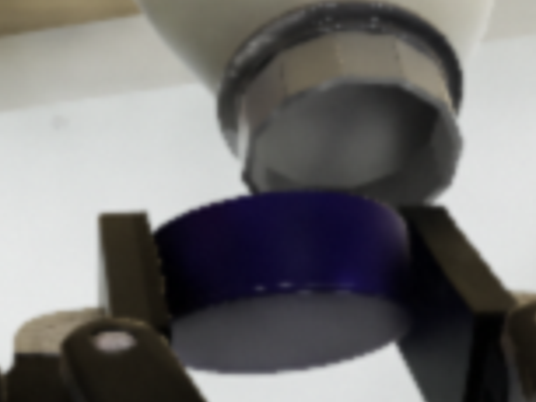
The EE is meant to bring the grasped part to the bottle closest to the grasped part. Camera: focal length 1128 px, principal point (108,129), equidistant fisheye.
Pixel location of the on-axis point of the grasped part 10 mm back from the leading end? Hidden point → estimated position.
(279,310)
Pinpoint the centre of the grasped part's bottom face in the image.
(273,247)
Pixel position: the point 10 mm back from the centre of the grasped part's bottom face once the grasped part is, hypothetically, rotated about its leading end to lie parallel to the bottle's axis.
(279,298)
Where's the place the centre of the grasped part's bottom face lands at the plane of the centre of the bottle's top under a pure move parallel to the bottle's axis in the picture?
(267,197)
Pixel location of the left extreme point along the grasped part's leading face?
(141,263)
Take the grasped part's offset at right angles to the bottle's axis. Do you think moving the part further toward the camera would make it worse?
No
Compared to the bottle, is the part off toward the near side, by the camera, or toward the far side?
Toward the far side, 4.6 mm.
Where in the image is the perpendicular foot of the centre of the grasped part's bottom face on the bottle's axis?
(363,212)
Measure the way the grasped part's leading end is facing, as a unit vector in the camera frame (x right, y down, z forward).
[-0.03, -0.87, 0.48]
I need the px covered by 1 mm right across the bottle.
6.5
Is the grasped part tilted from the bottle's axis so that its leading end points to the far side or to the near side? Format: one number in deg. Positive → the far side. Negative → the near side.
-20
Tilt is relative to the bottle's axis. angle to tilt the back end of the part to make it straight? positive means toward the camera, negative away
+20°
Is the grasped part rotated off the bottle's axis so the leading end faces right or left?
right
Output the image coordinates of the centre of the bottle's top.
(353,162)
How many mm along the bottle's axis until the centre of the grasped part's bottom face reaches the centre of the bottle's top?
10.5 mm
